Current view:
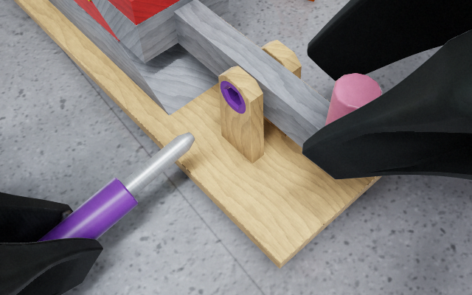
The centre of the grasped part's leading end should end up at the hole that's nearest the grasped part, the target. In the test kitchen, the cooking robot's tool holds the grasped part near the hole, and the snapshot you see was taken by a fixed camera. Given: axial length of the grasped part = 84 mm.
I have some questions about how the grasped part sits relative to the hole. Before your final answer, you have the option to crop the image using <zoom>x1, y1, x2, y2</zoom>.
<zoom>120, 40, 290, 210</zoom>
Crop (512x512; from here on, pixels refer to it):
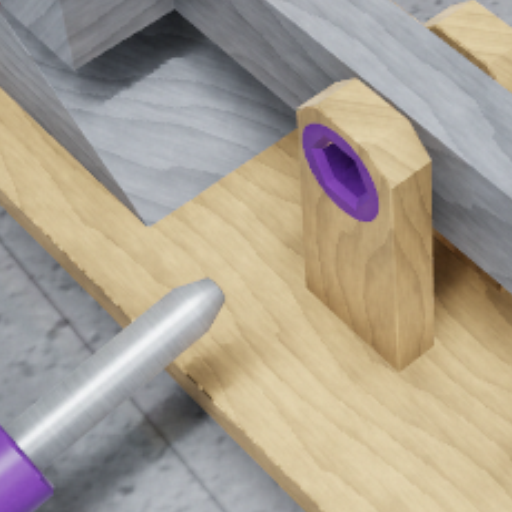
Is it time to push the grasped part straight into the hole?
Not yet. Tilt the grasped part's tail end 5° up in the image and 9° closer to the camera, pivoting on its leading end. Shift the grasped part 3.3 mm up in the image and 5.6 mm closer to the camera. Then guide it straight in.
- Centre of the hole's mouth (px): [341, 172]
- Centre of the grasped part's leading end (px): [217, 287]
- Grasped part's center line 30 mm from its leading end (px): [56, 422]
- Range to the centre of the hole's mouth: 23.0 cm
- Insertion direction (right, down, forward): [0.74, -0.56, 0.37]
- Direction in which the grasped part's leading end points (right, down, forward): [0.74, -0.64, 0.21]
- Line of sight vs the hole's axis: 65°
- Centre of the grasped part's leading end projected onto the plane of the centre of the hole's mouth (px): [341, 199]
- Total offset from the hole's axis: 6.5 mm
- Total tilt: 10°
